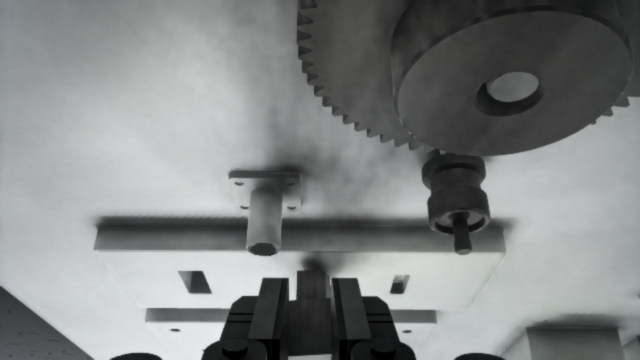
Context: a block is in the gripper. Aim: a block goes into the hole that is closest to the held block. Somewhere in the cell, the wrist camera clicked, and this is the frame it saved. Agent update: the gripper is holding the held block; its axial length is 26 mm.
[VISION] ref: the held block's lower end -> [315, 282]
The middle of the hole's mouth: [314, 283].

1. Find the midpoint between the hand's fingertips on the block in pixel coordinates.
[309, 323]
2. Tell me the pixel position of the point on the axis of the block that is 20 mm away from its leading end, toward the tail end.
[315, 347]
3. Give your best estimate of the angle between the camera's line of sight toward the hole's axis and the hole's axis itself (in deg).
69°
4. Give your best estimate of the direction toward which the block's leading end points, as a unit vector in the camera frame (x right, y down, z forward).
[0.00, -0.81, 0.59]
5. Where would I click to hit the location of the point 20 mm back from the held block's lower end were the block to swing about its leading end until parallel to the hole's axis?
[315, 349]
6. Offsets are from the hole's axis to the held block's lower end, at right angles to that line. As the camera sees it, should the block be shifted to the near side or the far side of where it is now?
the far side
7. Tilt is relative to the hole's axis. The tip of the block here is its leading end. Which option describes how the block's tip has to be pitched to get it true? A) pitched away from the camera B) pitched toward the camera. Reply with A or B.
B
